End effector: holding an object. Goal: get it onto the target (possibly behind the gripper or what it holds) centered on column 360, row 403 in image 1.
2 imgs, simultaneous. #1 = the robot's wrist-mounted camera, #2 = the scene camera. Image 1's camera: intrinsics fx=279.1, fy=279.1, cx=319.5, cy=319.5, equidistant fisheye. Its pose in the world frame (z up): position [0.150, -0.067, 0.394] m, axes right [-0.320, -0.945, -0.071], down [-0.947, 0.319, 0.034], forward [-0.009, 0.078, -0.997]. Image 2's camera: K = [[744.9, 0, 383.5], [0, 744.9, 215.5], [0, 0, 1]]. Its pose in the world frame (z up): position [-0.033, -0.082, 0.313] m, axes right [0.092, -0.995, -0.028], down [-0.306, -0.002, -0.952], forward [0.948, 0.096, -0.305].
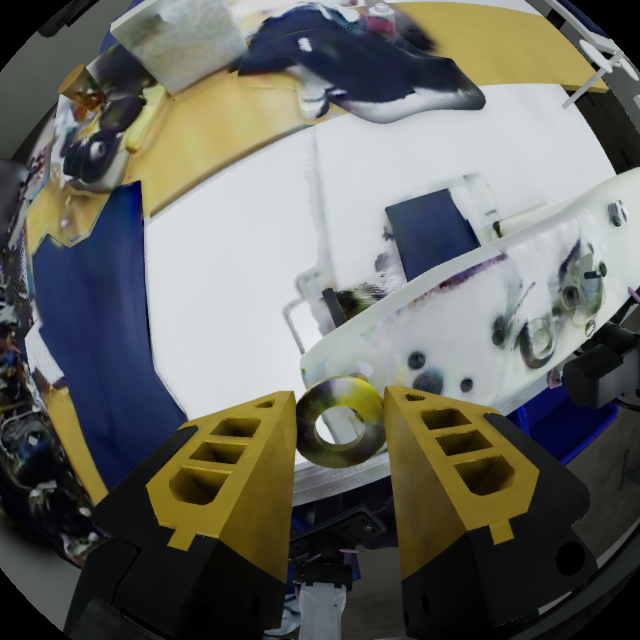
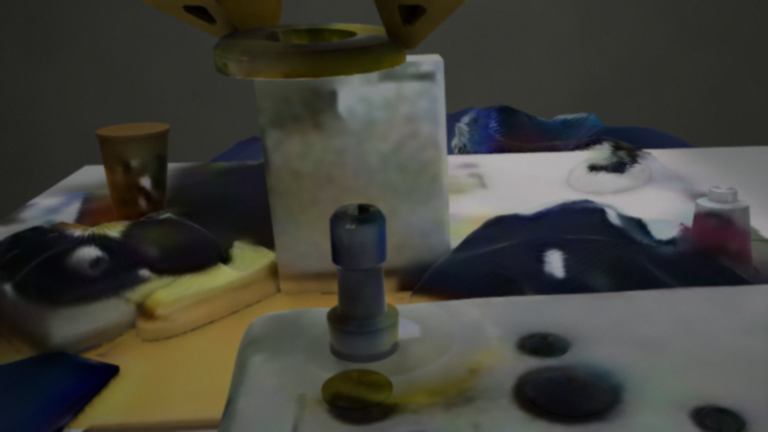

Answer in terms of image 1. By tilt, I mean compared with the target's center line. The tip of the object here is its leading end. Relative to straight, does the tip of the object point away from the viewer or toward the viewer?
toward
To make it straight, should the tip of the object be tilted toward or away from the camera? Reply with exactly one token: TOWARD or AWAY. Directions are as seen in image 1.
AWAY
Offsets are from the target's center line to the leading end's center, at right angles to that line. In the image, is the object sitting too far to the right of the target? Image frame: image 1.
No
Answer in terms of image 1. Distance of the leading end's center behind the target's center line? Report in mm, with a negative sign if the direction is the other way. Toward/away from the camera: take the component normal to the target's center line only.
-3.3
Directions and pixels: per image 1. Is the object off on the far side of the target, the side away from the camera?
No
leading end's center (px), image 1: x=338, y=422
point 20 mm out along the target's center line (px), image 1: x=363, y=420
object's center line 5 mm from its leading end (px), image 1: x=338, y=428
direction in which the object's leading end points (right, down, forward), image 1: [0.06, -0.07, 1.00]
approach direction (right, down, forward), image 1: [0.07, -0.03, 1.00]
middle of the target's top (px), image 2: x=358, y=210
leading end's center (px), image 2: x=311, y=64
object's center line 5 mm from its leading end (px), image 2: x=309, y=38
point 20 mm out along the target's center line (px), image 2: x=354, y=109
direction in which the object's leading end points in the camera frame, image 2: [0.03, 0.94, 0.34]
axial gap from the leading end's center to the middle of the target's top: 27.9 mm
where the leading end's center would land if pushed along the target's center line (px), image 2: x=319, y=202
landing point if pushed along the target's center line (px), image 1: x=339, y=399
